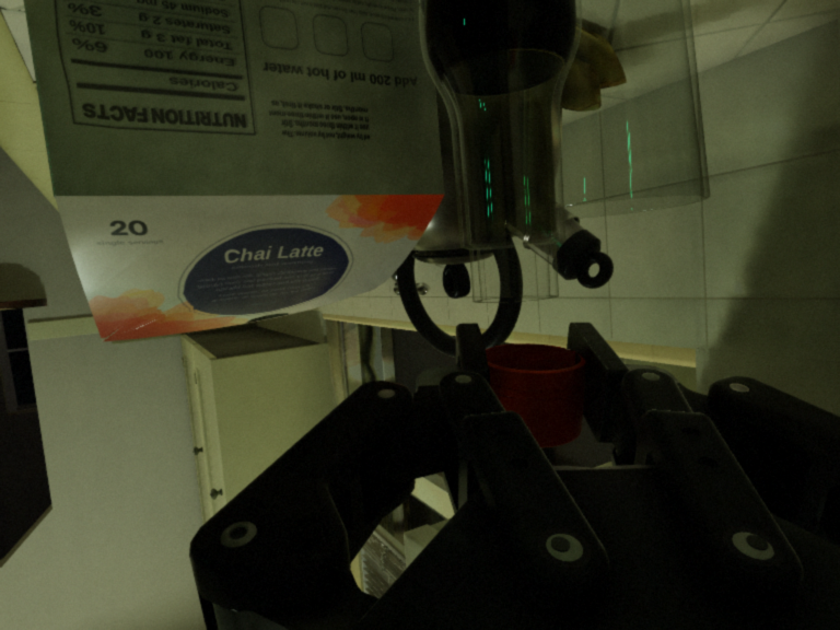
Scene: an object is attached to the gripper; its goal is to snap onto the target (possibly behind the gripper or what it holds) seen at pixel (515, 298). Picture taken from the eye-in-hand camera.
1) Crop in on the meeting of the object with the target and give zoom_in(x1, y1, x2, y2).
zoom_in(430, 240, 640, 450)
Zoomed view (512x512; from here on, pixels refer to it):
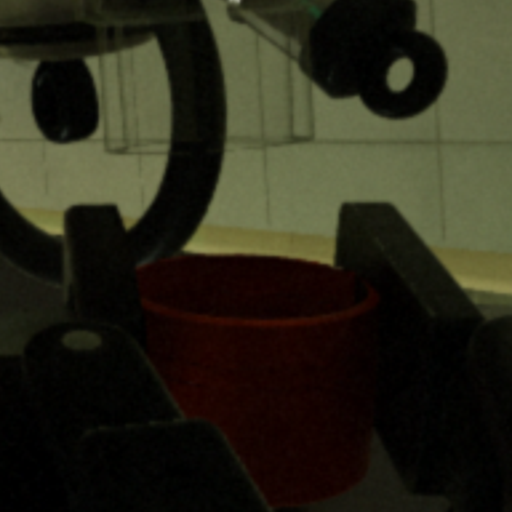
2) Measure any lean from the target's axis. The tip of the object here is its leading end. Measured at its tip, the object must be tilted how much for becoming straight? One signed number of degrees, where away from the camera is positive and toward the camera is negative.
+5°
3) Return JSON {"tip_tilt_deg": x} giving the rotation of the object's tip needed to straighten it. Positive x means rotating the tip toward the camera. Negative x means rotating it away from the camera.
{"tip_tilt_deg": -5}
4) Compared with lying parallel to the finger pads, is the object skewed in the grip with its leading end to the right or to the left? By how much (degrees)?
0 deg
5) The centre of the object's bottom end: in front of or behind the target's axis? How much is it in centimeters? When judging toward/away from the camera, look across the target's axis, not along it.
Unclear from this view: somewhere between 1.30 cm in front and 0.80 cm behind. I'd look again from closer, or from another side.
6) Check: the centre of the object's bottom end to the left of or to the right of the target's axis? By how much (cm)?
0.36 cm right
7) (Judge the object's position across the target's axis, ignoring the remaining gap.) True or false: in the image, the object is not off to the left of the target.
True
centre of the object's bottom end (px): (246, 284)
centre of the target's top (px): (208, 144)
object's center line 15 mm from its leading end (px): (243, 399)
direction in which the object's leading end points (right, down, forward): [-0.02, -0.98, -0.19]
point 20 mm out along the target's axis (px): (217, 300)
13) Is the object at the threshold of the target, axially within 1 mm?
no
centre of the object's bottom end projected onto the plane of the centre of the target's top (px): (237, 145)
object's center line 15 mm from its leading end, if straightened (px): (253, 403)
